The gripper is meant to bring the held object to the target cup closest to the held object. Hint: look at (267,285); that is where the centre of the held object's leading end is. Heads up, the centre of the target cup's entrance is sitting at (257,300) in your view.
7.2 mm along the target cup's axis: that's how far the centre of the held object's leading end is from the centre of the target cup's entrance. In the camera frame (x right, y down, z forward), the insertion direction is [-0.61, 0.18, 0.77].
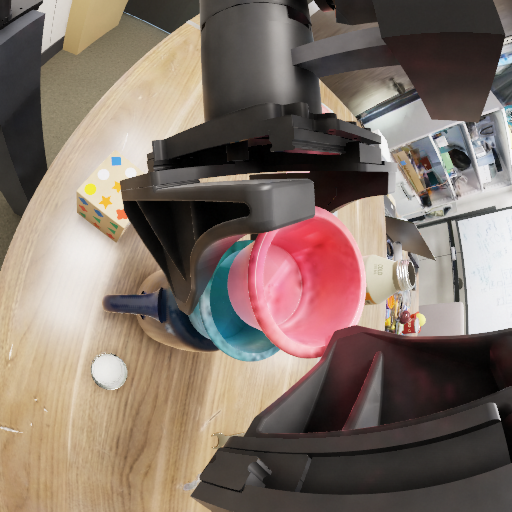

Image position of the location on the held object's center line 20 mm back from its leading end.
(287,283)

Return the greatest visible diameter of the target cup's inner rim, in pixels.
105

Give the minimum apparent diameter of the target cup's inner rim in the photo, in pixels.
83

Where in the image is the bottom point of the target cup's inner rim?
(262,352)

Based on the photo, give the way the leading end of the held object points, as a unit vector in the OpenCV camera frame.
[-0.48, 0.14, 0.87]

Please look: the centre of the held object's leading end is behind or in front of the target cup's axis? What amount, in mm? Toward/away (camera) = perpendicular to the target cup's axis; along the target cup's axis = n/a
3 mm behind

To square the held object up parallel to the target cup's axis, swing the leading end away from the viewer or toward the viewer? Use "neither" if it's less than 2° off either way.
Toward

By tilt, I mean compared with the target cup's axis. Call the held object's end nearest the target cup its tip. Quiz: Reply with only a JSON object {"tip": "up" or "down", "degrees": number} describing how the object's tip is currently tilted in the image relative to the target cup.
{"tip": "up", "degrees": 2}

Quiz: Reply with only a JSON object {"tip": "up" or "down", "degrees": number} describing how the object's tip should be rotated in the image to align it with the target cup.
{"tip": "down", "degrees": 2}

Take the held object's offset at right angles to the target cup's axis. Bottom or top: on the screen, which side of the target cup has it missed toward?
top
